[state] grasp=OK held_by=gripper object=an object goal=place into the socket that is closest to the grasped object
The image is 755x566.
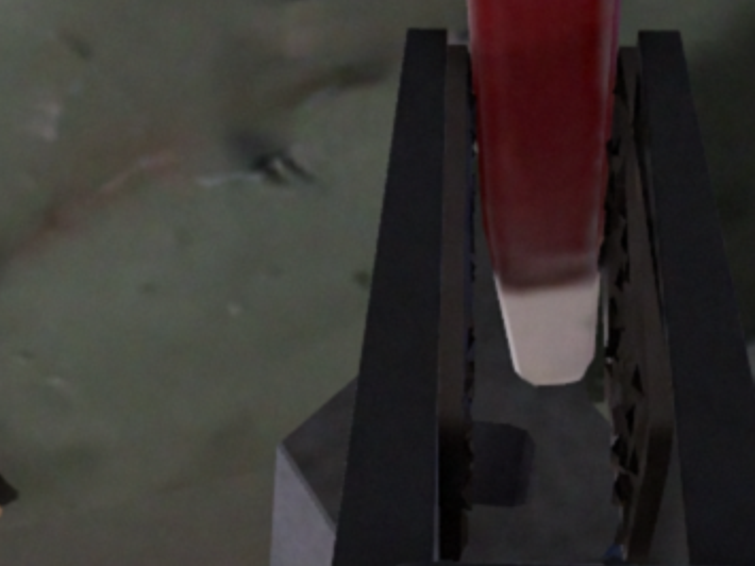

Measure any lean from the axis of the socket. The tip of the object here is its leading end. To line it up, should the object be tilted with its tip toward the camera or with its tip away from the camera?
Tilt it 2° with its tip toward the camera.
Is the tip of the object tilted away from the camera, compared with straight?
Yes
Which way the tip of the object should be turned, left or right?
It should be turned to the left.
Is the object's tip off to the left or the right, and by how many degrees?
The right, 9°
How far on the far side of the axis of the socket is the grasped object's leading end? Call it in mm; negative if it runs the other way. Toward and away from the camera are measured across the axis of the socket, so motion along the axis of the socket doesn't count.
-0.1
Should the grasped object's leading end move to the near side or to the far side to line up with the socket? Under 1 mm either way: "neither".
neither
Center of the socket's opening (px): (471, 460)
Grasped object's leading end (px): (550, 358)
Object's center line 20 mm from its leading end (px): (547, 212)
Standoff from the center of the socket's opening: 17.2 mm
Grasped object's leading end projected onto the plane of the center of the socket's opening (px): (530, 471)
